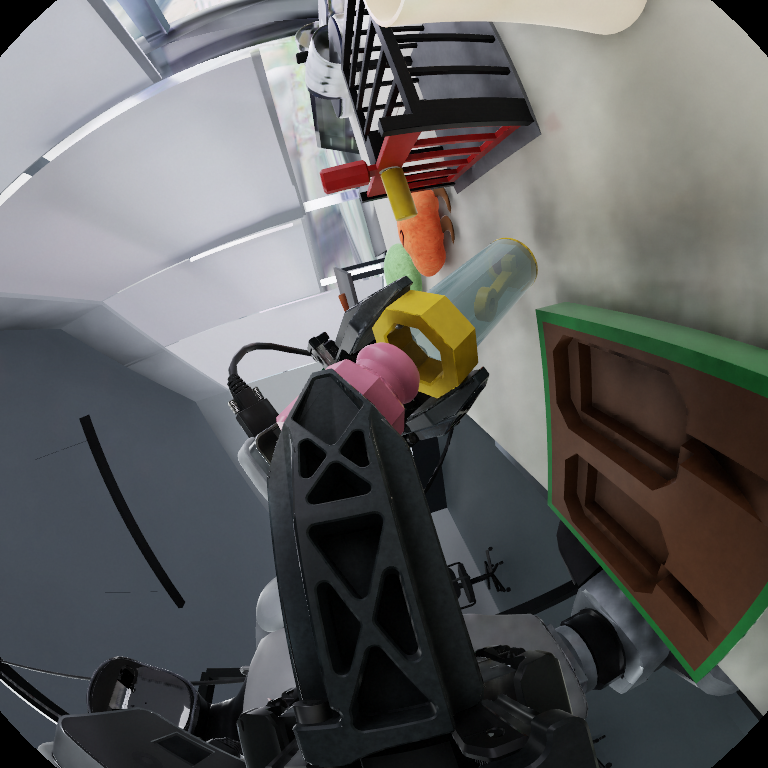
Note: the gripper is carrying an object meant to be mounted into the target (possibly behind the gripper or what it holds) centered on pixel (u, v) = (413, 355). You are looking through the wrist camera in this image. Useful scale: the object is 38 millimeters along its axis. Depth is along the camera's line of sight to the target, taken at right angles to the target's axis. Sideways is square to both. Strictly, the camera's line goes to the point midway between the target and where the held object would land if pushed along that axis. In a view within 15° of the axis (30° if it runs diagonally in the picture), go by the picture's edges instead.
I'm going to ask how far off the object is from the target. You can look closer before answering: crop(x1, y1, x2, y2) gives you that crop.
crop(320, 270, 480, 430)
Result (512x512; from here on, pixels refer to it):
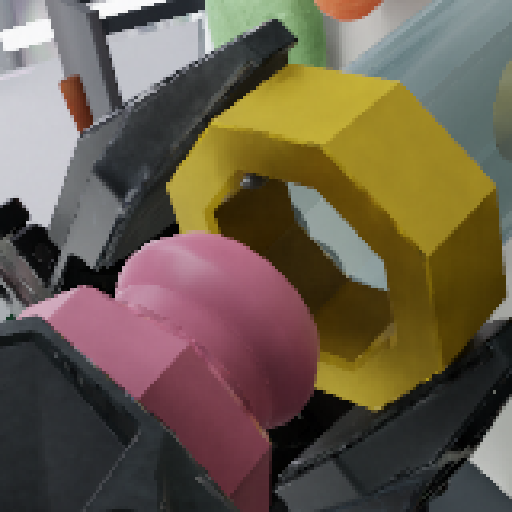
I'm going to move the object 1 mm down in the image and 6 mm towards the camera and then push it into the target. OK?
No. That move goes the wrong way. Swing the object's back end 5 degrees up in the image, pivoting on its leading end. Move the object 1 mm down in the image and 6 mm away from the camera. Then slide it straight in.
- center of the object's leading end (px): (240, 307)
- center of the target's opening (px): (297, 274)
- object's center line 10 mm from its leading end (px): (179, 374)
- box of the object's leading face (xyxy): [159, 225, 326, 383]
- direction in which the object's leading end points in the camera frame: [0.58, -0.65, 0.49]
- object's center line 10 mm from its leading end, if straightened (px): (172, 368)
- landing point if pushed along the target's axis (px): (310, 243)
